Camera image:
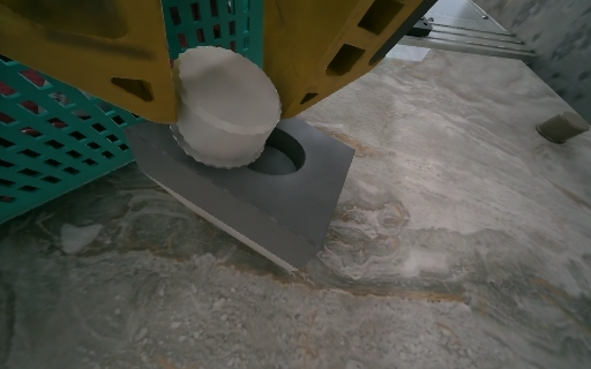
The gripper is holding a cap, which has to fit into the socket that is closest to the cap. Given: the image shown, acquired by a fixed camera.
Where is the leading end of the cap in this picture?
(223, 129)
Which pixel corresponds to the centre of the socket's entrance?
(267, 146)
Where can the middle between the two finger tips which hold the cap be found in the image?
(229, 122)
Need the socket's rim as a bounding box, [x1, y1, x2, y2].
[224, 123, 305, 175]
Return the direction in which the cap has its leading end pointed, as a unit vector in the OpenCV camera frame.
[-0.50, 0.33, 0.80]
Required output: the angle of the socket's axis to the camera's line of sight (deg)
55
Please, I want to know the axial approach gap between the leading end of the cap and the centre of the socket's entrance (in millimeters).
6.5
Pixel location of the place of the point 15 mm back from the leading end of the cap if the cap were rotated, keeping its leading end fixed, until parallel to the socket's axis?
(224, 88)
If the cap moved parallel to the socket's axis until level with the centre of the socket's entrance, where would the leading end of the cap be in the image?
(222, 143)
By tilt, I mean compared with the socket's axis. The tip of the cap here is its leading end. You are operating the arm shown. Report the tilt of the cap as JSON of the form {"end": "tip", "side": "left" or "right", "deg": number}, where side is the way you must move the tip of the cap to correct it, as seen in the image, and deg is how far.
{"end": "tip", "side": "right", "deg": 11}
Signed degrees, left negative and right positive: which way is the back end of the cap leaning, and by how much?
+11°
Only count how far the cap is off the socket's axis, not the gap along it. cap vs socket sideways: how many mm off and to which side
18.3 mm, left
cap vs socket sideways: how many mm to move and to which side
18.3 mm, right
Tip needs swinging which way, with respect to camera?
Toward the camera.
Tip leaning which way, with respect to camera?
Away from the camera.
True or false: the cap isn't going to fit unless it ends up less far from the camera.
False
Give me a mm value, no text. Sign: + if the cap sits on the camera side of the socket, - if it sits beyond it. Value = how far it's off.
4.8
